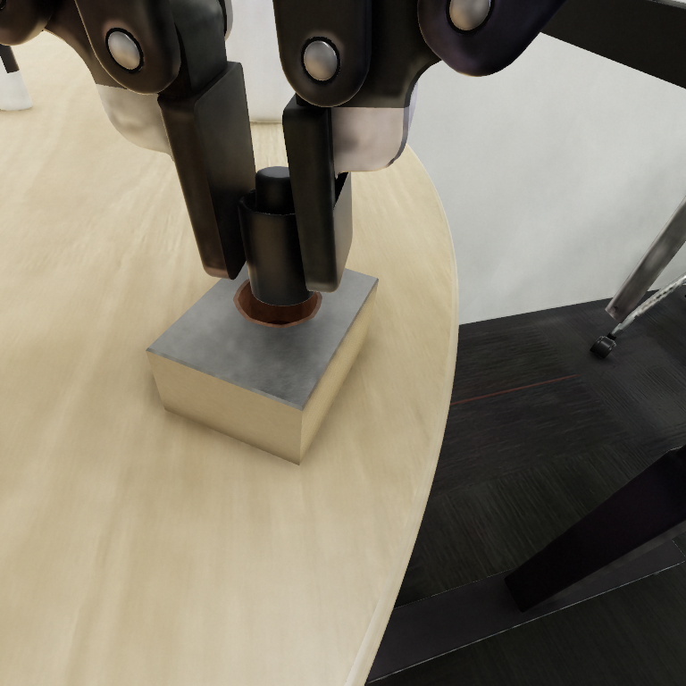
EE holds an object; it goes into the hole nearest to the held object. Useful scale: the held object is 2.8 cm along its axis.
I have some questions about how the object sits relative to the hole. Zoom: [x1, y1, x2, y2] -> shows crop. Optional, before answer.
[140, 150, 430, 440]
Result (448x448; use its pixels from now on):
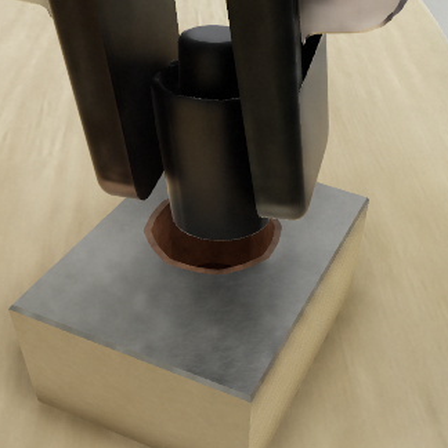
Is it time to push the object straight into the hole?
No. Swing the object's tail end 2 degrees right and 6 degrees towards the camera, pivoting on its leading end. Move the object 1.3 mm left and 2.7 mm away from the camera. Then slide it straight in.
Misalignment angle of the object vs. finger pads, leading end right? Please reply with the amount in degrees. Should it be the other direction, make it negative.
-1
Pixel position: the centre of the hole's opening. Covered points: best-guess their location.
(214, 228)
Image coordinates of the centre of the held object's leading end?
(222, 214)
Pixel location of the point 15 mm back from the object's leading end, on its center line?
(218, 127)
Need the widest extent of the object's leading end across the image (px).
100
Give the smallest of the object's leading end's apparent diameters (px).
52
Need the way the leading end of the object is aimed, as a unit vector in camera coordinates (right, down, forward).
[-0.05, 0.78, 0.62]
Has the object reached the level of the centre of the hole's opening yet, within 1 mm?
No
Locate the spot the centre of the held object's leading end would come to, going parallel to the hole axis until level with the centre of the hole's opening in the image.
(222, 238)
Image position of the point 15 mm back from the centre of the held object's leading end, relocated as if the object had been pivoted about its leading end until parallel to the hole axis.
(222, 132)
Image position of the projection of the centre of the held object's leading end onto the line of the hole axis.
(213, 204)
